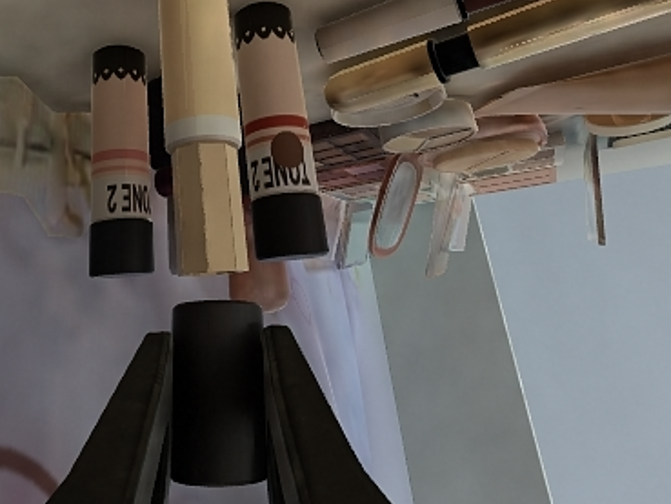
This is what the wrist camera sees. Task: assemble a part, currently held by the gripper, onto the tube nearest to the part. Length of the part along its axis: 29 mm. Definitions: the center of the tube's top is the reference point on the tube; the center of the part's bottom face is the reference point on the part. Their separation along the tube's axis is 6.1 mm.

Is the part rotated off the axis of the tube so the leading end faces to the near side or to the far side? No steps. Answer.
far side
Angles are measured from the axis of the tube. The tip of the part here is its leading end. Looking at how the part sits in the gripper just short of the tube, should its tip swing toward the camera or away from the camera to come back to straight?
Its tip should swing 7° toward the camera.
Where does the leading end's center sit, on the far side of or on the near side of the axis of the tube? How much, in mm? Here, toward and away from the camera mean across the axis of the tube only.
Unclear from this view: probably between 5.0 mm to the near side and 25.0 mm to the far side. A closer look or another angle would help.
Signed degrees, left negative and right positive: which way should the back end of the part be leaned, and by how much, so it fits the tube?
+4°
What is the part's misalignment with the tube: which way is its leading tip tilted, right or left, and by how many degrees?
Right, 4 degrees
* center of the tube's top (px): (213, 273)
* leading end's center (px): (217, 305)
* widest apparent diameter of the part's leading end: 90 px
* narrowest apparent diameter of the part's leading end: 11 px
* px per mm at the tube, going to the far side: 0.2
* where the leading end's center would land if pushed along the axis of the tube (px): (214, 274)
